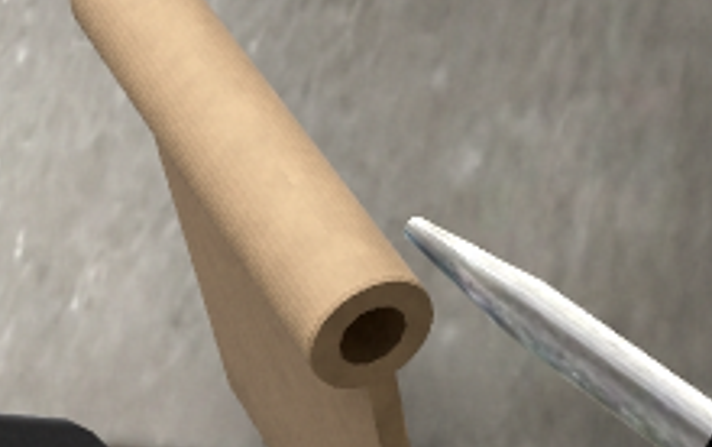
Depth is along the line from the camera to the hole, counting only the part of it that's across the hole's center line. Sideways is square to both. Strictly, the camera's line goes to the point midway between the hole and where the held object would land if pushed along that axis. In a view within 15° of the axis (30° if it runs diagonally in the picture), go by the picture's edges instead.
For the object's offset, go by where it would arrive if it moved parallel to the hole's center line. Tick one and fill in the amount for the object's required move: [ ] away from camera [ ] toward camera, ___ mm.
Away from camera, 9.8 mm
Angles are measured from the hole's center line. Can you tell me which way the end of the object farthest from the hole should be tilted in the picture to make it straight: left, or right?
Left
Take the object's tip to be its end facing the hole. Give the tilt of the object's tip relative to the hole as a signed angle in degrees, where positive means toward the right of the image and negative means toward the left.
-13°
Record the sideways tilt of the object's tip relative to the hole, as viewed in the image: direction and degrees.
Left, 13°
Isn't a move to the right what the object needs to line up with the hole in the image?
No
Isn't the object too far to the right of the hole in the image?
Yes
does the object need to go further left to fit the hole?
yes
